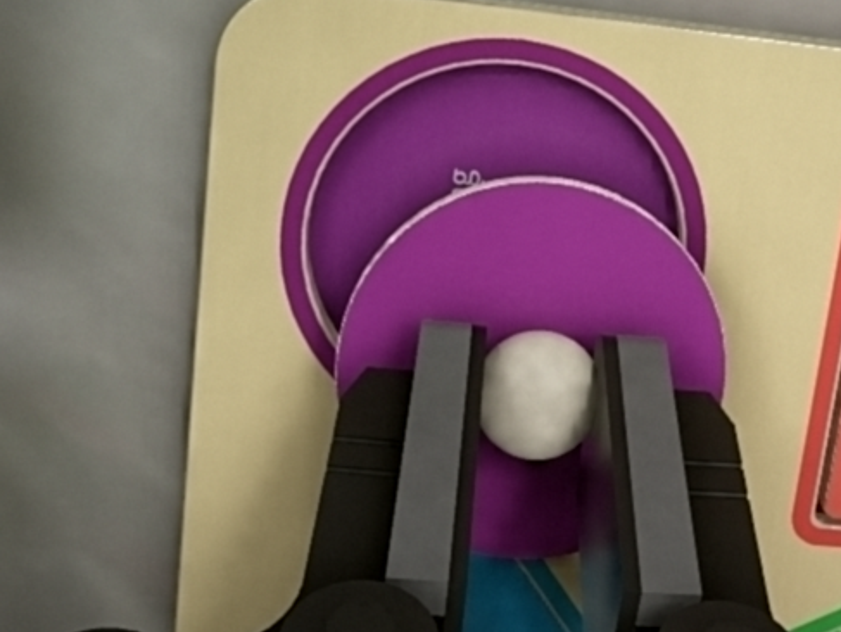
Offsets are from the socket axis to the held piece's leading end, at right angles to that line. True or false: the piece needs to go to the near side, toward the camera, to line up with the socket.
True
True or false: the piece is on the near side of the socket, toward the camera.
False
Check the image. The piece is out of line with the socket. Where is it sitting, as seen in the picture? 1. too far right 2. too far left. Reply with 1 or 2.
1
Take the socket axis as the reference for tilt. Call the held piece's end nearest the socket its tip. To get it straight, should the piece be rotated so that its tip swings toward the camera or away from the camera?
Toward the camera
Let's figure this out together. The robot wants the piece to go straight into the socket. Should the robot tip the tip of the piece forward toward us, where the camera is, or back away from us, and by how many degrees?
Forward toward us, 5.8 degrees.
